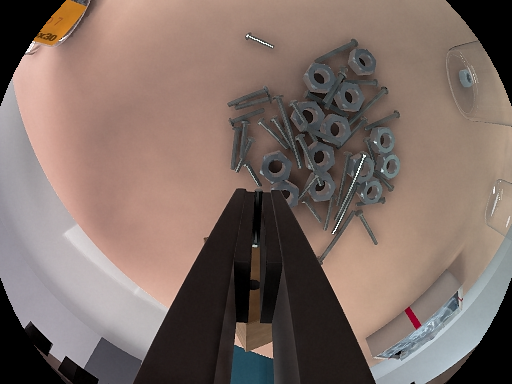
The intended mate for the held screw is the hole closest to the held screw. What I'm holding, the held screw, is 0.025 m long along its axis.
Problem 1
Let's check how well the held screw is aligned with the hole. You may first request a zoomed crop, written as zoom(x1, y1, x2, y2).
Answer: zoom(170, 190, 320, 340)
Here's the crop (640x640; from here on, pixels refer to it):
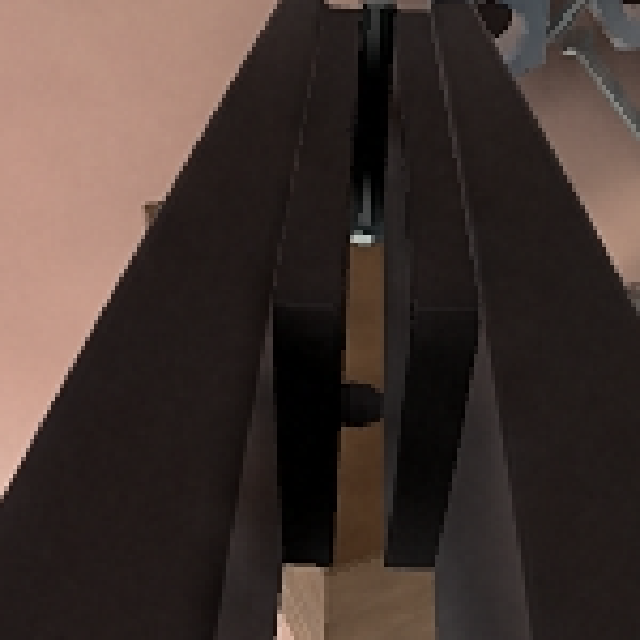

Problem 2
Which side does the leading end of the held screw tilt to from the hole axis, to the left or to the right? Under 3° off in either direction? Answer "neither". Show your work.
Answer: Leading end at x=366, y=238
20 mm back along its center line: x=375, y=48
If it were straight, that would be at x=375, y=50
The difference has a component of 0.2 px to the right
At about 11.34 px/mm, that's 0.2 / 11.34 = 0.0 mm
Its tail end leans asin(0.0 / 20) = 0° that way
Answer: neither

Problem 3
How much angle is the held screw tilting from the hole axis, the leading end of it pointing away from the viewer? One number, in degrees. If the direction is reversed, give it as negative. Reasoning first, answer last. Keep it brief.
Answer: Leading end at x=366, y=238
20 mm back along its center line: x=375, y=48
If it were straight, that would be at x=375, y=50
The difference has a component of 1.8 px away from the viewer
At about 4.07 px/mm, that's 1.8 / 4.07 = 0.4 mm
Its tail end leans asin(0.4 / 20) = 1° that way, so its leading end points toward the viewer
Answer: -1

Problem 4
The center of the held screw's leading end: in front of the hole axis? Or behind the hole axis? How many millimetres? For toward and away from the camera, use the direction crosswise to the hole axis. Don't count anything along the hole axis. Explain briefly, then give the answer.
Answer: Leading end at x=366, y=238, hole at x=354, y=404
Gap along the axis ≈ 21.7 mm
Pushed straight in, it lands at x=358, y=391
Its miss has a component of 12.8 px away from the viewer
Scale that way ≈ 6.19 px/mm
Offset = 12.8 / 6.19 = 2.1 mm
Answer: behind, 2.1 mm

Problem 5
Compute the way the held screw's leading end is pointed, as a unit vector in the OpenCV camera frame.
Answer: [-0.04, 0.96, 0.29]

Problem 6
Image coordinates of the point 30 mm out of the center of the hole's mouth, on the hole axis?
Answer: x=365, y=177

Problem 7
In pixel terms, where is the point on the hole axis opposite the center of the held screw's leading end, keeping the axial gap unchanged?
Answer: x=362, y=250

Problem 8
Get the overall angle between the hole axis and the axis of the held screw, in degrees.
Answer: 1°
